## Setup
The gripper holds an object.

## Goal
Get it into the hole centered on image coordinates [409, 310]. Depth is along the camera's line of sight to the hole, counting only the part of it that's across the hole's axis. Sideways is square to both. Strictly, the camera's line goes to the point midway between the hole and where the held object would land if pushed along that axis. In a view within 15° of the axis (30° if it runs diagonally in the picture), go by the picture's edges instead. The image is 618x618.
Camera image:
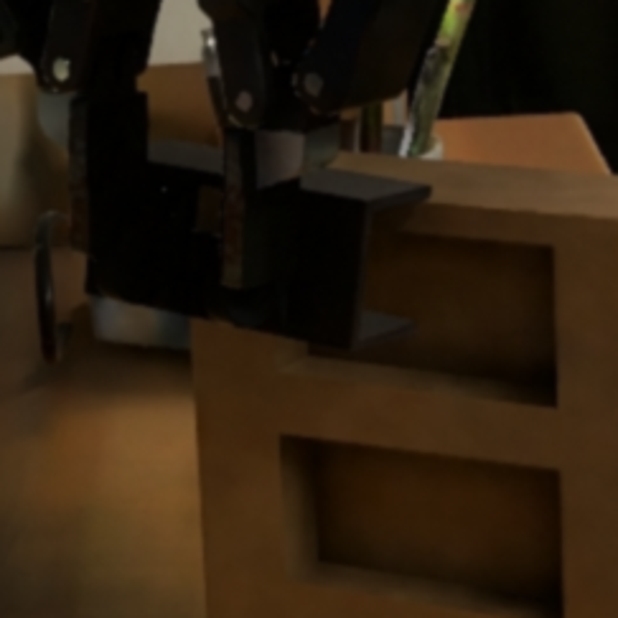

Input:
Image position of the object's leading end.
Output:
(290,233)
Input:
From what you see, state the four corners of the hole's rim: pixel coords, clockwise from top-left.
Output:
(267,216), (553,245), (558,408), (275,372)
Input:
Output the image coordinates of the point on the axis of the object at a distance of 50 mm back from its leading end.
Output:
(175,255)
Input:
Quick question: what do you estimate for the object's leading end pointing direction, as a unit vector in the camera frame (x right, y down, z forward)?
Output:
[0.48, -0.10, 0.87]
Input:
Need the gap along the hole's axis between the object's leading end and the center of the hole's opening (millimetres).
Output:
4 mm
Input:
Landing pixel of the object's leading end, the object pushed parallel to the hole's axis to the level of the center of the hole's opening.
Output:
(300,229)
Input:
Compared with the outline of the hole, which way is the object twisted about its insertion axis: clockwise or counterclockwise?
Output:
It's twisted clockwise.
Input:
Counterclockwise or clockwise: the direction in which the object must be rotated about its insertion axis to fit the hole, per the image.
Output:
counterclockwise
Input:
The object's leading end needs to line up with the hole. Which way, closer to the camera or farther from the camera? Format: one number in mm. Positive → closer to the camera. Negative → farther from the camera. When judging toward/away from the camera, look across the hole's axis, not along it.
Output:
+19
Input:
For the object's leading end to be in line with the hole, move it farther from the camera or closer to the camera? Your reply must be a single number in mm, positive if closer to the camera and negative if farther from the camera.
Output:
+19
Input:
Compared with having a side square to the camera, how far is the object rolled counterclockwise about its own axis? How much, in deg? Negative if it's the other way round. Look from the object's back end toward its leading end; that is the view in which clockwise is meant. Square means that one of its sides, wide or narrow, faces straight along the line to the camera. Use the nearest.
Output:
-19
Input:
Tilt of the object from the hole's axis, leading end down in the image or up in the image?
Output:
Down
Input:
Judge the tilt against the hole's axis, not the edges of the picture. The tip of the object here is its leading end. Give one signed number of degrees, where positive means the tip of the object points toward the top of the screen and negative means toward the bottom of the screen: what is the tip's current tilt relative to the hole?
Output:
-6
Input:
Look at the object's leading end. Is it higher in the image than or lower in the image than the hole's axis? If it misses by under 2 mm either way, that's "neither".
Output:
Higher
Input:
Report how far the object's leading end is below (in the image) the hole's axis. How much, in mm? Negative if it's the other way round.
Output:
-29
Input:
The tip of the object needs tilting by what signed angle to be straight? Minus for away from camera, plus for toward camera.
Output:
+4°
